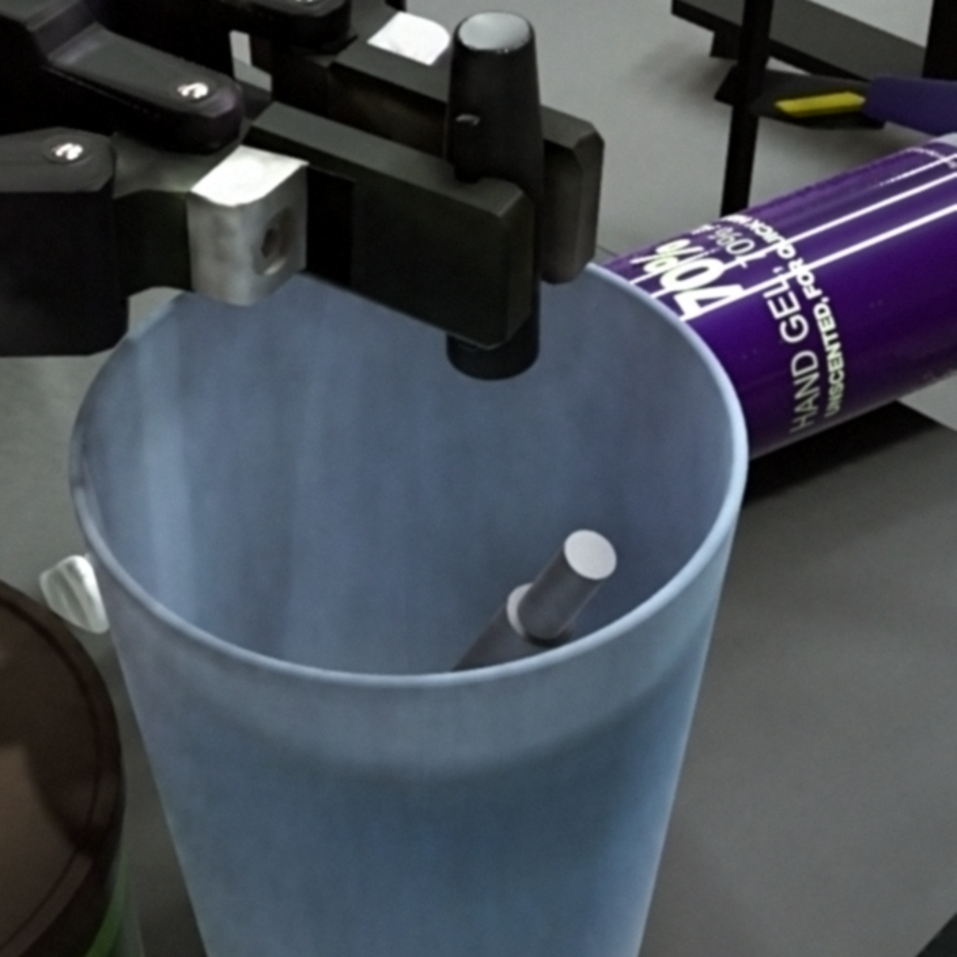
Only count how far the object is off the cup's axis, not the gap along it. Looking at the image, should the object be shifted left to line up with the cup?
Yes
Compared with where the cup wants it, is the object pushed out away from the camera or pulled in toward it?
Pushed out
